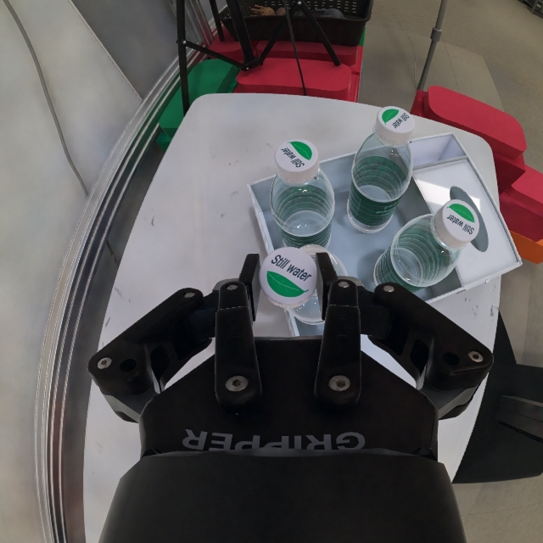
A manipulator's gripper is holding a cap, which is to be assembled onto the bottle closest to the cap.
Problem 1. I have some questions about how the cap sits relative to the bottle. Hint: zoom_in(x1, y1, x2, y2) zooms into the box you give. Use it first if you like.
zoom_in(230, 220, 360, 350)
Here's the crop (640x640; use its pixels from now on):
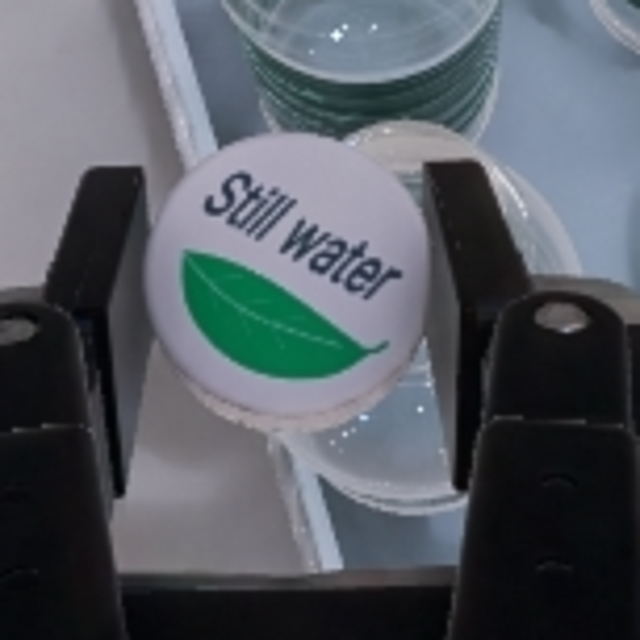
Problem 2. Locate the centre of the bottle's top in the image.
(404, 215)
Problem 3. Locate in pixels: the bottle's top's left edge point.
(300, 219)
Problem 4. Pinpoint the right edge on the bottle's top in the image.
(507, 211)
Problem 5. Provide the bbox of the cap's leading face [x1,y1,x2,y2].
[152, 162, 428, 432]
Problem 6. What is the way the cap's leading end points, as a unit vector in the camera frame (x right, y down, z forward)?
[0.07, 0.21, 0.98]
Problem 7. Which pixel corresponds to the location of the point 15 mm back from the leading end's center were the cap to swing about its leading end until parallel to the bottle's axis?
(276, 267)
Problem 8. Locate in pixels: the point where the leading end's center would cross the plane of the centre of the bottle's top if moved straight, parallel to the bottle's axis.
(295, 305)
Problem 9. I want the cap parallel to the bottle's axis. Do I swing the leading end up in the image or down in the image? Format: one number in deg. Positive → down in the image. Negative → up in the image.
+1
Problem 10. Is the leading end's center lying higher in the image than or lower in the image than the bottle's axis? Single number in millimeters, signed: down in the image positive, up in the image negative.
+10.9
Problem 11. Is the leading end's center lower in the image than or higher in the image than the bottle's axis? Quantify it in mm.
lower, 10.9 mm
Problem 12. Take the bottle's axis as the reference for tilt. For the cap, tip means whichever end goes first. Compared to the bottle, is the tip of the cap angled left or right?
Left.
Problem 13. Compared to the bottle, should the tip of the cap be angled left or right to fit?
Right.
